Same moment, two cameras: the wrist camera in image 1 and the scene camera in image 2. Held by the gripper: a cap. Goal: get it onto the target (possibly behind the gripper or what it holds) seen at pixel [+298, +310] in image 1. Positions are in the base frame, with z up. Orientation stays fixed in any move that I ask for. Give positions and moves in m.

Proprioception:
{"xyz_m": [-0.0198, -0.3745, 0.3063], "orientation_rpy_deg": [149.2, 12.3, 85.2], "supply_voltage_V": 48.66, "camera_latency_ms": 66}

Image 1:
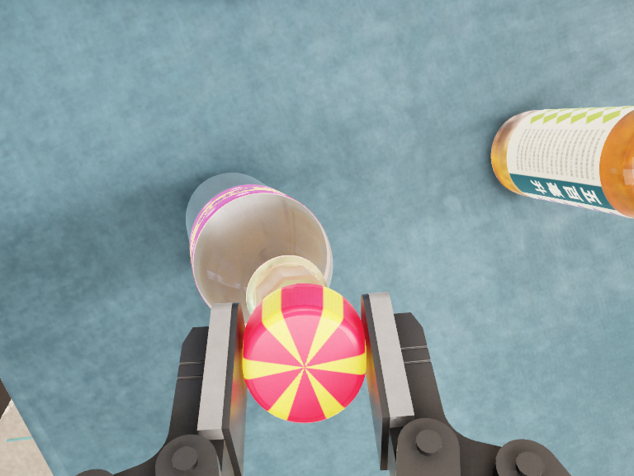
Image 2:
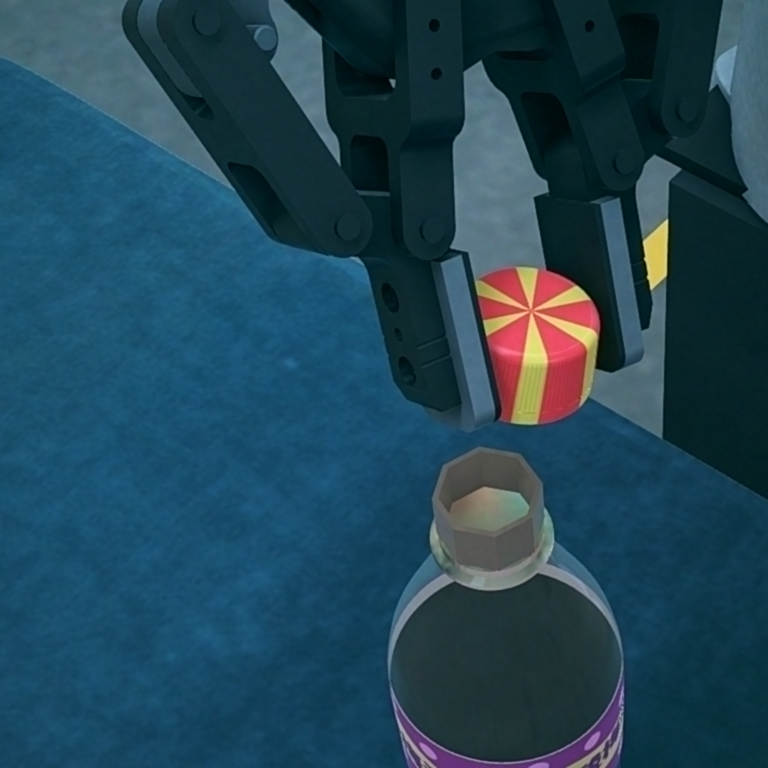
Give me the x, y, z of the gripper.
[-0.0198, -0.3745, 0.3063]
